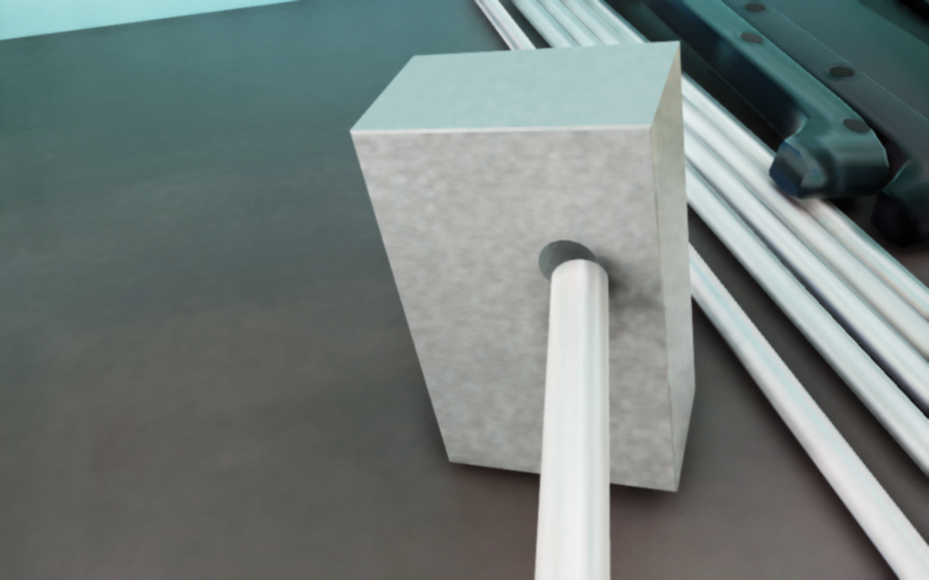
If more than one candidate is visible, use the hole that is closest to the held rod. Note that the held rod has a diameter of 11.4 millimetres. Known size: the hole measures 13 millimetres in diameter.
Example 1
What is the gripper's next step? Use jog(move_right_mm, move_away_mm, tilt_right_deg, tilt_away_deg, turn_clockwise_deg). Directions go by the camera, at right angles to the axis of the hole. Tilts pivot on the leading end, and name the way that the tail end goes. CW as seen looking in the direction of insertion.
jog(-3.1, 0.8, -13, -4, 0)
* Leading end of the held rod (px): [579, 279]
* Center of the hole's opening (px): [568, 265]
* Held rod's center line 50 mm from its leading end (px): [574, 495]
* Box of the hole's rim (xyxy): [538, 240, 599, 290]
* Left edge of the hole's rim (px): [539, 254]
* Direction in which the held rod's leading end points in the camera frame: [0.11, -0.73, 0.68]
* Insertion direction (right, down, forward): [0.32, -0.62, 0.72]
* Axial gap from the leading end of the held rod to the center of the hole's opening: 4 mm
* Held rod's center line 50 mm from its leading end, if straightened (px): [512, 465]
